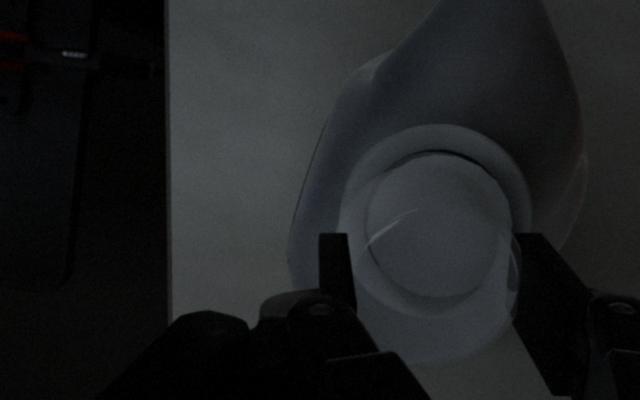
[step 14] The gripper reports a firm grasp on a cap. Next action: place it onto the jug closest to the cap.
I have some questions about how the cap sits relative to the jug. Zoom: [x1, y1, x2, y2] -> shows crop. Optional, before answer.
[270, 50, 590, 370]
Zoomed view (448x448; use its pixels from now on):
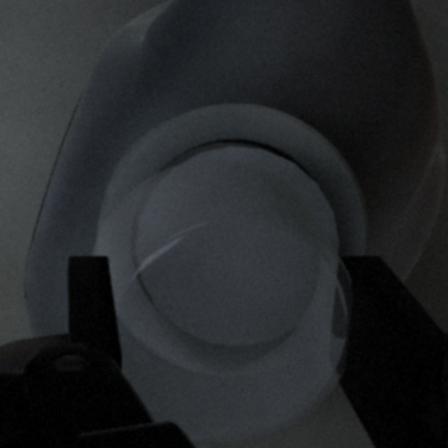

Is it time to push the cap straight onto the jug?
No. Tilt the cap's tail end 6° left and 16° up in the image, pivoting on its leading end. Shift the cap 6 mm right and 4 mm up in the image. Then push it straight on.

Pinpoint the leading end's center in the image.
(207, 273)

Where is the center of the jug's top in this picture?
(236, 247)

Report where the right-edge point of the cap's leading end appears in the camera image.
(326, 269)

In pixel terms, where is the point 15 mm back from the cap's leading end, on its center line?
(219, 307)

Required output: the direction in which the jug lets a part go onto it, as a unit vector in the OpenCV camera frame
[0.09, -0.07, 0.99]

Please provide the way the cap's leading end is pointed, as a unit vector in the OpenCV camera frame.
[-0.02, -0.34, 0.94]

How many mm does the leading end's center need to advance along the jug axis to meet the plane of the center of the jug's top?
Unclear when looking along the axis: roughly 0 to 15 mm. A look from the side would help.

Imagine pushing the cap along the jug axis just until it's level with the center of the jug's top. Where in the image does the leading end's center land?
(205, 267)

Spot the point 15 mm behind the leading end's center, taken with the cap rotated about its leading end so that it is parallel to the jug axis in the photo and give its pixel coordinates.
(211, 284)
